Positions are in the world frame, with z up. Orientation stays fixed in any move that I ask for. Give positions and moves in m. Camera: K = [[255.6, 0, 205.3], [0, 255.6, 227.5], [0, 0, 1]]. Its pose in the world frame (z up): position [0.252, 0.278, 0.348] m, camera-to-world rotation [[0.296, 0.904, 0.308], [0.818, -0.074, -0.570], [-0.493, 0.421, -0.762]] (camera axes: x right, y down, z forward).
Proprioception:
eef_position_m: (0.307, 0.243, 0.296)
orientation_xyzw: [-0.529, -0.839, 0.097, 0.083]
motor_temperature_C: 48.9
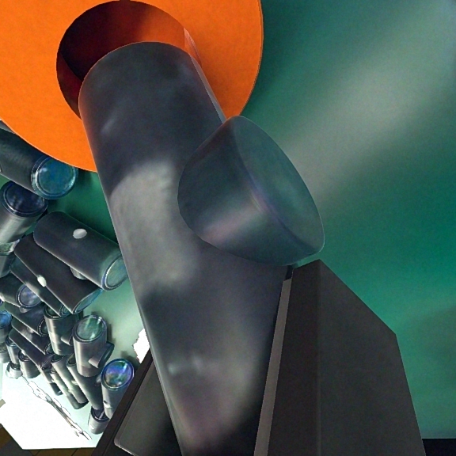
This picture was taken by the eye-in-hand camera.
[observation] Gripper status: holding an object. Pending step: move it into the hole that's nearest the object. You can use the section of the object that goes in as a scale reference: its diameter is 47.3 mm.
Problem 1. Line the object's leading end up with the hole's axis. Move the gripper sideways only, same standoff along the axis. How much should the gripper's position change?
(-0.001, -0.001, 0.002)
